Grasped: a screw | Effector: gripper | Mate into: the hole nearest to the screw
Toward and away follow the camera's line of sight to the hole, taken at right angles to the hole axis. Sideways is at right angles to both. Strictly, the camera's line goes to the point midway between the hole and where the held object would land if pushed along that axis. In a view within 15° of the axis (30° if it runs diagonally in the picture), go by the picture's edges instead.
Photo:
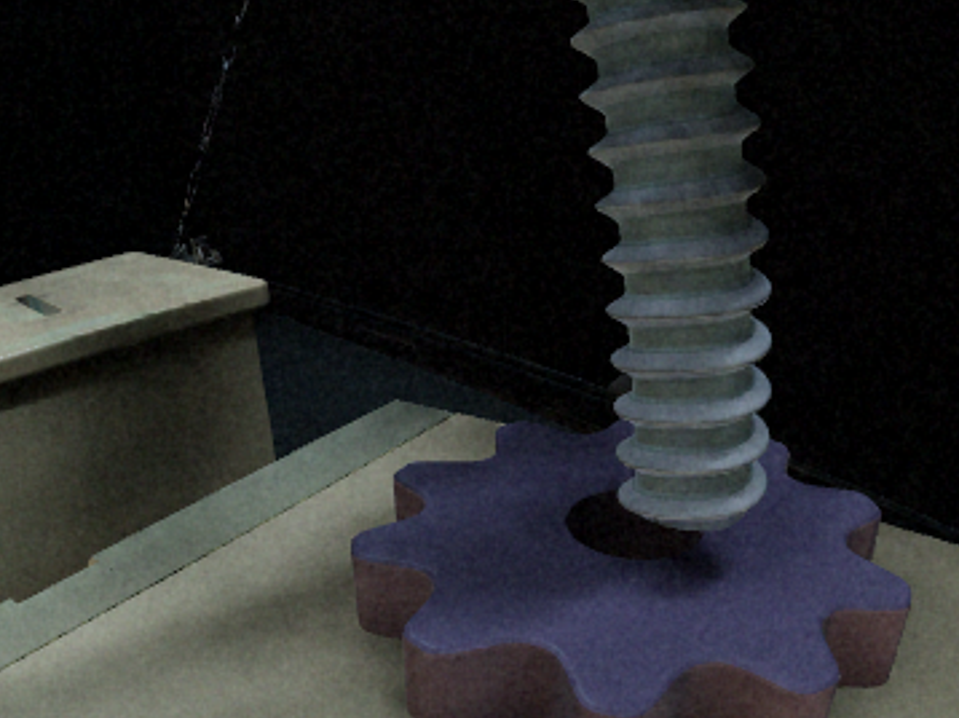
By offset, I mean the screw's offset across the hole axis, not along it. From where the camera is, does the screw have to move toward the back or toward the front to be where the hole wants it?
back
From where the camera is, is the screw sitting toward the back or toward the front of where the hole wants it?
front
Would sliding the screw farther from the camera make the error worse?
No
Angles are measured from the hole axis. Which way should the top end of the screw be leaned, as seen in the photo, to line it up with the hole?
Right
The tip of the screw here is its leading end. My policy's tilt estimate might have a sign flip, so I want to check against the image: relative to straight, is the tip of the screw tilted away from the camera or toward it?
The tip is tilted away from the camera.
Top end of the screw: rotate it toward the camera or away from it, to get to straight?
Away
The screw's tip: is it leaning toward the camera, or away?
away
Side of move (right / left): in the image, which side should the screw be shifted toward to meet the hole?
Left
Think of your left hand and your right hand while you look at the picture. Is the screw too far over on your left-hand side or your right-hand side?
It's too far over on the right-hand side.
